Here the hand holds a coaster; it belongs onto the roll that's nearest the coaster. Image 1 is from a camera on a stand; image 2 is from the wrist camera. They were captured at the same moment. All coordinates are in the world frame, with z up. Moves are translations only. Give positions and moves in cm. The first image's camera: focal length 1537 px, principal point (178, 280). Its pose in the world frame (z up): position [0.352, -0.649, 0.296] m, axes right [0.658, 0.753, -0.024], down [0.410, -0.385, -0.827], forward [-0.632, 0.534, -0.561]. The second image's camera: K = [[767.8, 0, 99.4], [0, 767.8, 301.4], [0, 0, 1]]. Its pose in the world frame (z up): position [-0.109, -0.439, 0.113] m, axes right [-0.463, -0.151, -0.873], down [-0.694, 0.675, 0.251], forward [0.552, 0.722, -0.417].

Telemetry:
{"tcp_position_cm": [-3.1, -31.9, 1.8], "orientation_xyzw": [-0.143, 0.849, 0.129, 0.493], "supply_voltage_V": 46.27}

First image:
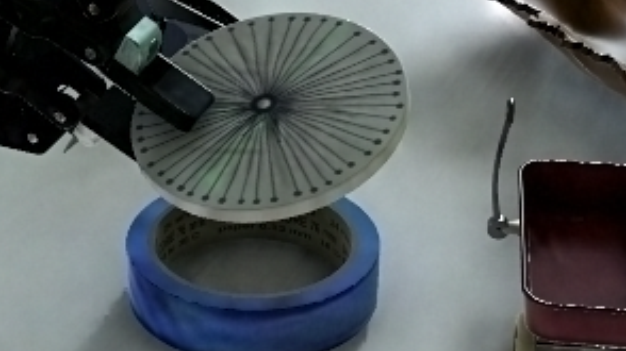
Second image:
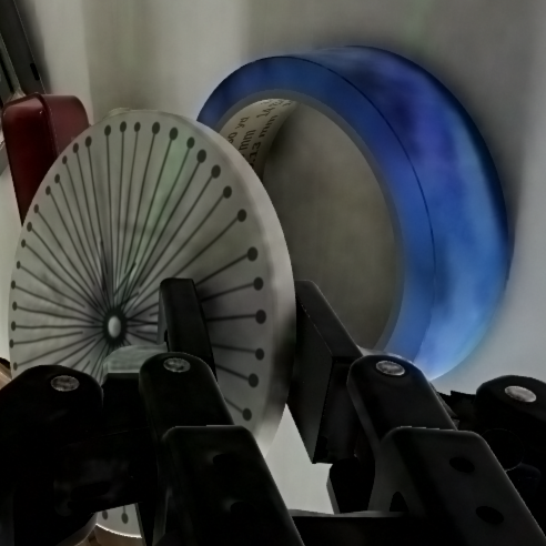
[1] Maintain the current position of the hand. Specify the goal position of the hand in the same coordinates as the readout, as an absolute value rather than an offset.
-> [-3.1, -31.9, 1.8]
